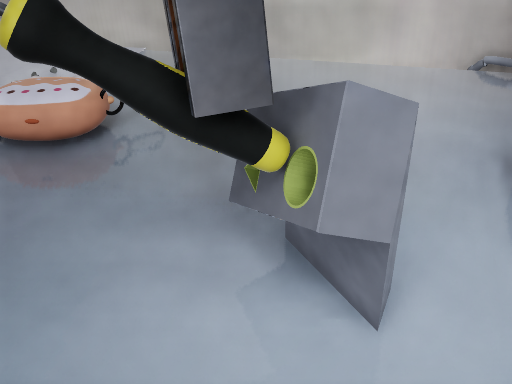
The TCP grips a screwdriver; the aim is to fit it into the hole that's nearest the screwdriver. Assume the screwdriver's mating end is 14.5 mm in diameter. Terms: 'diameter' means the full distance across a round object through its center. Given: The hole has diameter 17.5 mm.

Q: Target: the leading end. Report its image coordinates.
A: (282, 157)
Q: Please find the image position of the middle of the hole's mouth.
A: (299, 177)
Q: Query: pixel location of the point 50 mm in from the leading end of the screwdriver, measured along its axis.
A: (139, 82)
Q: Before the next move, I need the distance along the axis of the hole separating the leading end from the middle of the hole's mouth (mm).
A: 2 mm
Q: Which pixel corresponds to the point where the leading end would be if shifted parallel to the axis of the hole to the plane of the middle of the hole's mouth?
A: (287, 158)
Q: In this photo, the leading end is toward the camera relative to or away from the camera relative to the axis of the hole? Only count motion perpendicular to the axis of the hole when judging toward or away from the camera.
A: away
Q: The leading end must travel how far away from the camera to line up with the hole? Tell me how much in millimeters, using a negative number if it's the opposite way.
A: -10
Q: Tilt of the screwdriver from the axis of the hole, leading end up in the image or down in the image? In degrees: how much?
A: down, 14°
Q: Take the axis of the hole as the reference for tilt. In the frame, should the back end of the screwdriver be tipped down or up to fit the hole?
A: down
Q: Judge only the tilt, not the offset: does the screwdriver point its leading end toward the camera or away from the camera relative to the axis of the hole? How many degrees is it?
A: away, 1°
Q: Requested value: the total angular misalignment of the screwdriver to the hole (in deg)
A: 14°
